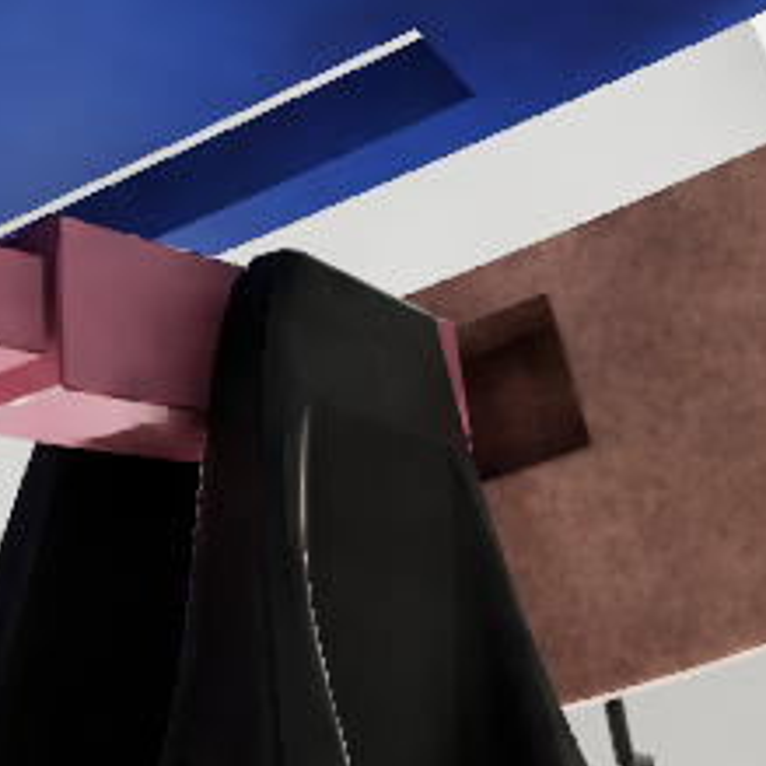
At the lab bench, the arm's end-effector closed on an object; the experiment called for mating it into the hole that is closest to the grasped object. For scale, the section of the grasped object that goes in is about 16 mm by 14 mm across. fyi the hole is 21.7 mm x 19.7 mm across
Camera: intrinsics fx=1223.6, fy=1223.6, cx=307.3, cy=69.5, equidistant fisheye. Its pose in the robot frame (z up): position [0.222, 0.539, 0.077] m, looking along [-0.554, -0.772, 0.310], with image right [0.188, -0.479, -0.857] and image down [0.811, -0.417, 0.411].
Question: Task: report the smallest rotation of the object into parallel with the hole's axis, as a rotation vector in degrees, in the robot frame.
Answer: [-14, 0, 0]
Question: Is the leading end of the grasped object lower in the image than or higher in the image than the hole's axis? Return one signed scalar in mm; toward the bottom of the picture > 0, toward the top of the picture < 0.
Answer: +4.4
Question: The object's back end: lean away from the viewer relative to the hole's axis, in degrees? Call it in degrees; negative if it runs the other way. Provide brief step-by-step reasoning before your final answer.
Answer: Leading end at [404, 402]
50 mm back along its center line: [19, 328]
If it were straight, that would be at [125, 271]
The difference has a component of 80.7 px away from the viewer
At about 9.52 px/mm, that's 80.7 / 9.52 = 8.5 mm
Its back end leans asin(8.5 / 50) = 10° that way, so its leading end points toward the viewer
Answer: +10
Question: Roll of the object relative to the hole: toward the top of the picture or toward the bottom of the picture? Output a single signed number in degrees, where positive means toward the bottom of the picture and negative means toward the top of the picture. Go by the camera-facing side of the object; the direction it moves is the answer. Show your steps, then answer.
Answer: Across its leading end, its midline runs from [396, 341] to [412, 465]
Matched to the hole, that would run from [390, 343] to [418, 463]
So it's rolled about 7° toward the bottom of the picture
Answer: +7
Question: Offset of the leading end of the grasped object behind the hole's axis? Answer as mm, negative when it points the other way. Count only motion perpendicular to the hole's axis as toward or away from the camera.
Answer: +1.6
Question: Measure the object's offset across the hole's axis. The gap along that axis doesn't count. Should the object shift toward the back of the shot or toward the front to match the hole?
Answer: Toward the front
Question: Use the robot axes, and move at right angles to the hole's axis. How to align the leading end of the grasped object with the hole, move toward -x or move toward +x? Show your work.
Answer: Move toward the bottom of the picture ≈ -4.4 mm, along [0.73, 0.00, 0.69]
Move away from the viewer ≈ -1.6 mm, along [-0.69, 0.00, 0.73]
x: -4.4 × 0.73 + -1.6 × -0.69 = -2.1 mm
Answer: -x
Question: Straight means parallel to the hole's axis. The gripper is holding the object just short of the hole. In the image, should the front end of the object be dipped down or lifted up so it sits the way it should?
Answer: down
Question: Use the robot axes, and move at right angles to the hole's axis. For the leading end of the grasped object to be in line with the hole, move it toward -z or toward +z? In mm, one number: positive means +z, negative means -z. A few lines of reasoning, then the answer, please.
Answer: Move toward the bottom of the picture ≈ -4.4 mm, along [0.73, 0.00, 0.69]
Move away from the viewer ≈ -1.6 mm, along [-0.69, 0.00, 0.73]
z: -4.4 × 0.69 + -1.6 × 0.73 = -4.2 mm
Answer: -4.2
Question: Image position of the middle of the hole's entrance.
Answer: [485, 398]
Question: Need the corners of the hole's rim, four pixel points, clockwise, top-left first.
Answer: [386, 353], [546, 291], [592, 445], [421, 503]
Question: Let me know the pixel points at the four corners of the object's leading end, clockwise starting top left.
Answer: [341, 359], [455, 321], [473, 449], [355, 480]
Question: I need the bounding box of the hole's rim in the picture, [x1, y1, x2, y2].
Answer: [386, 291, 592, 503]
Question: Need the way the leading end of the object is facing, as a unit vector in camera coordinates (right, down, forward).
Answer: [0.67, 0.30, 0.68]
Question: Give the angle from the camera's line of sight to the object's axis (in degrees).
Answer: 38°
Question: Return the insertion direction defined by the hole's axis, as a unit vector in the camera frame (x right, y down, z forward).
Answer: [0.48, 0.42, 0.77]
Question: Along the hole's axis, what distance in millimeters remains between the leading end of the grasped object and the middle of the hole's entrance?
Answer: 15.2 mm
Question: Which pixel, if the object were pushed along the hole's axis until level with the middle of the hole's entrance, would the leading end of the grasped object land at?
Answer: [457, 426]
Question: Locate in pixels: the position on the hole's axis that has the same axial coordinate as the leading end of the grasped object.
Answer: [434, 371]
